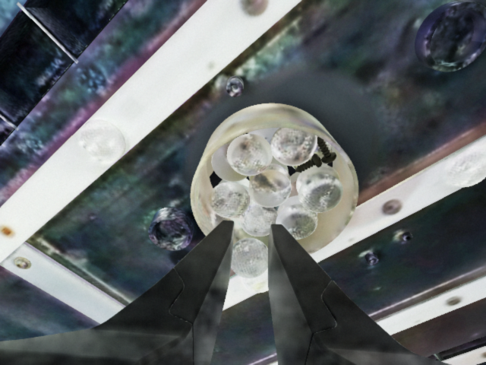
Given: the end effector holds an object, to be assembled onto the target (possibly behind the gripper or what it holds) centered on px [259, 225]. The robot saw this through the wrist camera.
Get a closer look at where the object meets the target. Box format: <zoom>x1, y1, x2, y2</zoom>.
<zoom>190, 180, 310, 300</zoom>
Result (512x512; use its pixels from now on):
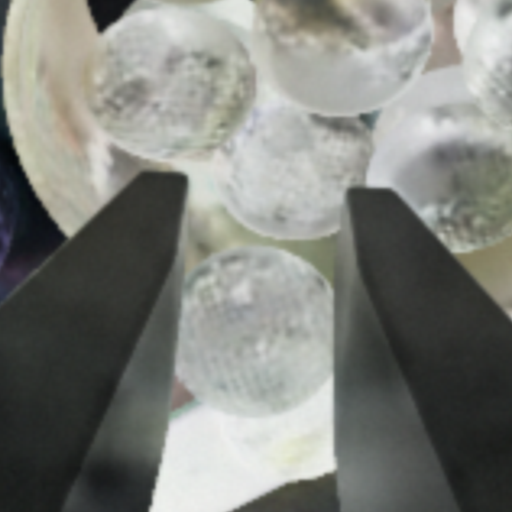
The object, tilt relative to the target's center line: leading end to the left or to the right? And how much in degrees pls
left, 0.7°
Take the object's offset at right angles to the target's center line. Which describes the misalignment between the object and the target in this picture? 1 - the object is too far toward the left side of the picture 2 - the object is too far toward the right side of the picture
1
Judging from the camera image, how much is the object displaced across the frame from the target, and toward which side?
4 mm toward the left
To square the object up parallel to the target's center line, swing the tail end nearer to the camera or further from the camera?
further
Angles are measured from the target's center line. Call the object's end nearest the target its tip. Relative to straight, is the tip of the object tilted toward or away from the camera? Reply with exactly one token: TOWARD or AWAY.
AWAY
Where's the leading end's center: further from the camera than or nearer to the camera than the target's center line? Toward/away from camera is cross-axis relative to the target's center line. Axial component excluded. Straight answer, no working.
further
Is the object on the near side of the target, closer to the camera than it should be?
No
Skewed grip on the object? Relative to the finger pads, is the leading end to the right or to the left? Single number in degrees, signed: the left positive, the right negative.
0.6
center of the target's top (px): [298, 194]
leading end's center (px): [253, 327]
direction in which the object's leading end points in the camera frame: [0.01, -0.17, 0.99]
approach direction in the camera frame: [0.01, -0.52, 0.85]
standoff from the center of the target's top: 8 mm
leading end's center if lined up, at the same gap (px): [302, 256]
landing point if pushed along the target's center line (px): [252, 263]
